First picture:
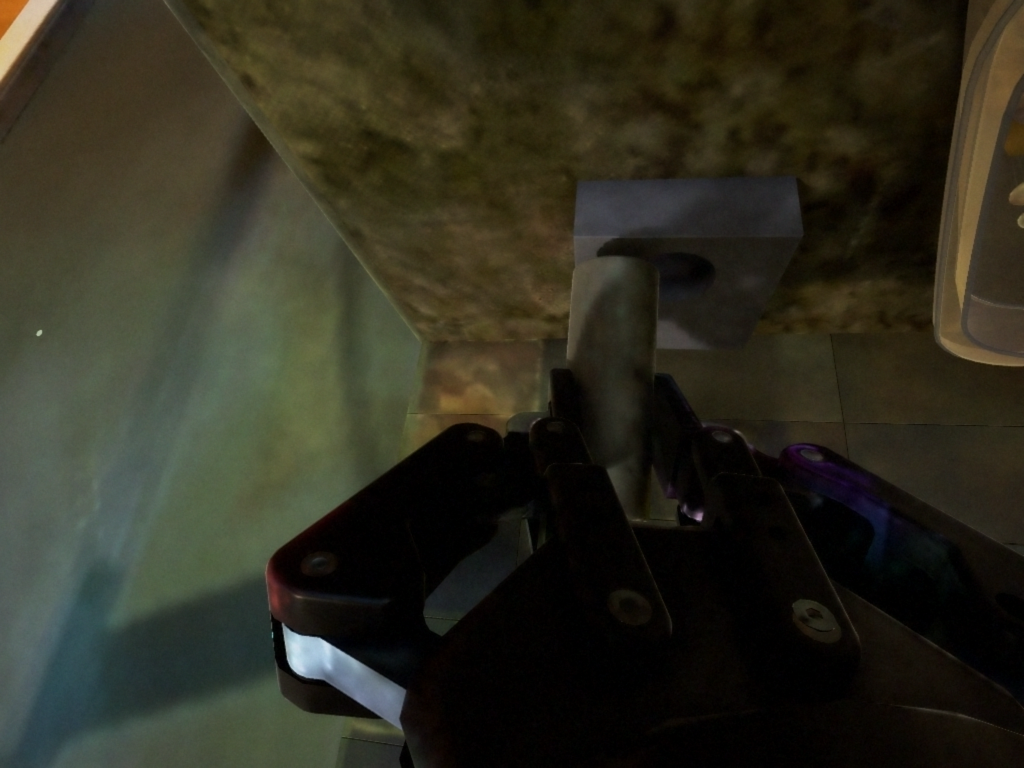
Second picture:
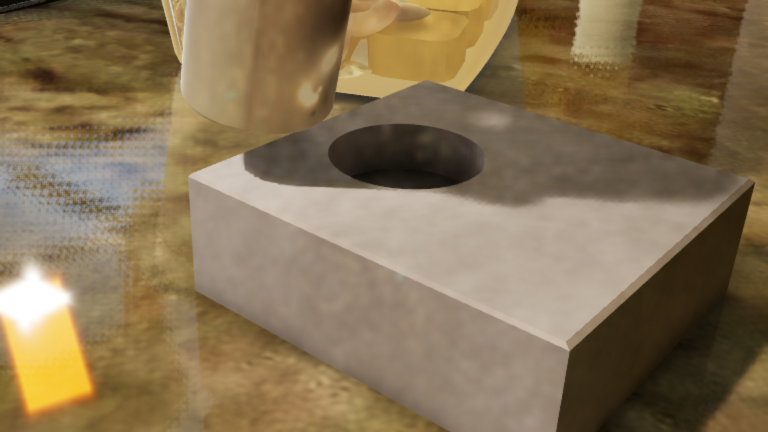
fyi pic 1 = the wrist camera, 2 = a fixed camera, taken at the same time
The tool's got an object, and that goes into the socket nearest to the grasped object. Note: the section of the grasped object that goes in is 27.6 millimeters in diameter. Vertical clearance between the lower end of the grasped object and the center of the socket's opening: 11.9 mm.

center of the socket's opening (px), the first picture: [671, 278]
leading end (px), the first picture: [615, 273]
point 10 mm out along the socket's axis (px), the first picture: [671, 302]
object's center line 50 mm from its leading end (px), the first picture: [606, 424]
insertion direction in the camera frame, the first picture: [0.10, -0.91, 0.40]
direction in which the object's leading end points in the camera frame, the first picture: [0.09, -0.97, 0.21]
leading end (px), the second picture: [257, 95]
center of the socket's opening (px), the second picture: [407, 154]
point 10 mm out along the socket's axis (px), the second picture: [410, 105]
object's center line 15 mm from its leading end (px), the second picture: [267, 19]
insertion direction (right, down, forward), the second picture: [-0.04, 0.88, 0.47]
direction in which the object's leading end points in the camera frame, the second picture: [-0.19, 0.79, 0.58]
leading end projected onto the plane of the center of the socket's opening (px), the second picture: [259, 155]
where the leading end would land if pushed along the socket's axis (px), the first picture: [616, 243]
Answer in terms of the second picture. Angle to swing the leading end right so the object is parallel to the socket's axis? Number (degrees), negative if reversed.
8
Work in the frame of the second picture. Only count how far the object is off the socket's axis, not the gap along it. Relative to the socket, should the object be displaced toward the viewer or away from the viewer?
Away from the viewer
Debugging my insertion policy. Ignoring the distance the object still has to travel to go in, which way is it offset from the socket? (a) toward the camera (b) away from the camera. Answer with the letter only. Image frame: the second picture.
a
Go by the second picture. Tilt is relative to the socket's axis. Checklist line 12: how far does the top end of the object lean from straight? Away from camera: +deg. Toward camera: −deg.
-9°
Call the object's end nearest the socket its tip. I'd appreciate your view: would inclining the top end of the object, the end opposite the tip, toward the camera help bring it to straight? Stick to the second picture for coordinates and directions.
No
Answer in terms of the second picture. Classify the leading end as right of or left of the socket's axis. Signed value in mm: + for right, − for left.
-28
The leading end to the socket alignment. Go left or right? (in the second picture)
right
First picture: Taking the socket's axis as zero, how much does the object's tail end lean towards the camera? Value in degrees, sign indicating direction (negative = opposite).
-12
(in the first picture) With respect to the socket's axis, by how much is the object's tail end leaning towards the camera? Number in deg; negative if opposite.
-12
